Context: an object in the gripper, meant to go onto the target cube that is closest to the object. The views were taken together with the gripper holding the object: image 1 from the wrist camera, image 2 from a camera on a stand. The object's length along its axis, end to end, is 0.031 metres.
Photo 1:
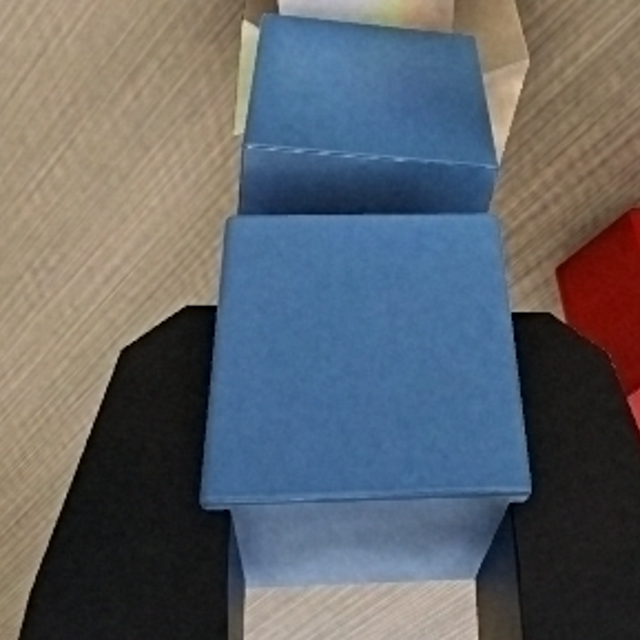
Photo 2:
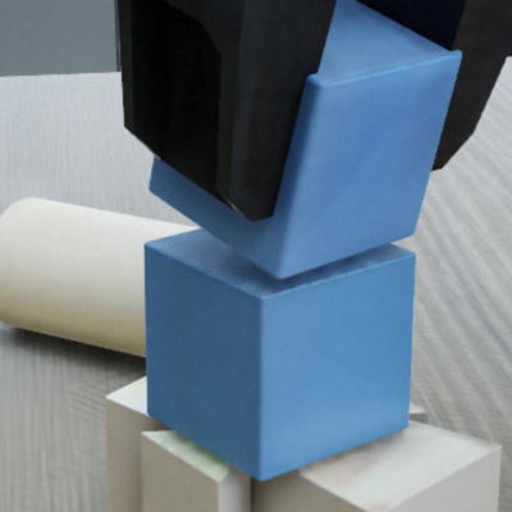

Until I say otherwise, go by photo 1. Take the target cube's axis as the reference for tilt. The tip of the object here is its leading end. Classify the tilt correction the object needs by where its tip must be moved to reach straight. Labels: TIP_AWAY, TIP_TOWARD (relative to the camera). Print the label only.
TIP_AWAY

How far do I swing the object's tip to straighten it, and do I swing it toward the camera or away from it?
15°, away from the camera

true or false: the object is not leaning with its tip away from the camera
true

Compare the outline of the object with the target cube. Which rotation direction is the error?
Counterclockwise
